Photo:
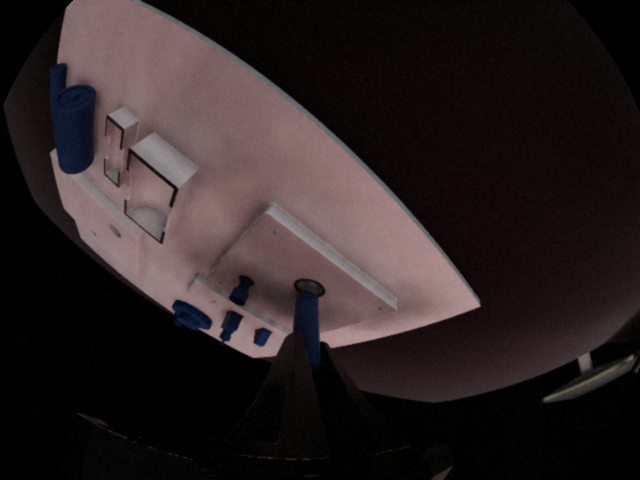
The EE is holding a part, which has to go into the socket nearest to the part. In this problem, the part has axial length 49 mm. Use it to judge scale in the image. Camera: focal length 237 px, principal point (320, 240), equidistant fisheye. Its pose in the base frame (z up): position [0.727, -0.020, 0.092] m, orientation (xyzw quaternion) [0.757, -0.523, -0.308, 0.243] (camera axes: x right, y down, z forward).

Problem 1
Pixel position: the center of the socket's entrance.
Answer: (309, 288)
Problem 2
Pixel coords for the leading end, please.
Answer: (306, 298)
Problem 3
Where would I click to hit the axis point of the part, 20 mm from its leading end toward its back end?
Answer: (306, 323)
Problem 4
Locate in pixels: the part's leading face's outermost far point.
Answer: (305, 305)
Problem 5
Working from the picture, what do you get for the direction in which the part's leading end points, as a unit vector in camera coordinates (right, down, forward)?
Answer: [-0.03, -0.62, 0.79]
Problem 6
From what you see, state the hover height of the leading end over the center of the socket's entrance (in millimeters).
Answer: 5.4
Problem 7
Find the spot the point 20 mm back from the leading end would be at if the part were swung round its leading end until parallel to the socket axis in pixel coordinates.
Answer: (298, 324)
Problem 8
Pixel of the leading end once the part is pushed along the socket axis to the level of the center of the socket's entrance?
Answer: (308, 291)
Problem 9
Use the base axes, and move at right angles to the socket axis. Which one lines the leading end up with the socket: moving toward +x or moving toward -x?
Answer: +x
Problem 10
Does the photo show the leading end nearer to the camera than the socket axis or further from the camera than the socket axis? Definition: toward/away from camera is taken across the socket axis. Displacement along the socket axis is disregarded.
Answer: Further
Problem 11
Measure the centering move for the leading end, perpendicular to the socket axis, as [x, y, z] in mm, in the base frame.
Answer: [4.4, 0.5, 0.0]
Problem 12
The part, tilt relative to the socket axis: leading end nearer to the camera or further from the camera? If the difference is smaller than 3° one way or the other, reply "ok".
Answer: Further
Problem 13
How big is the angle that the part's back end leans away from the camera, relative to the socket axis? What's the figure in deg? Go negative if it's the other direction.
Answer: -10
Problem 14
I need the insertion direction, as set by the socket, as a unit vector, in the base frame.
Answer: [0.00, 0.00, -1.00]
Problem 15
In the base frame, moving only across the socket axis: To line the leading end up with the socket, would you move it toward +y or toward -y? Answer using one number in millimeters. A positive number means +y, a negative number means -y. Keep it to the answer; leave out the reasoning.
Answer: 0.5
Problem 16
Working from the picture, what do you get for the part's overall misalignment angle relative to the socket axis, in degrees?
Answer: 15
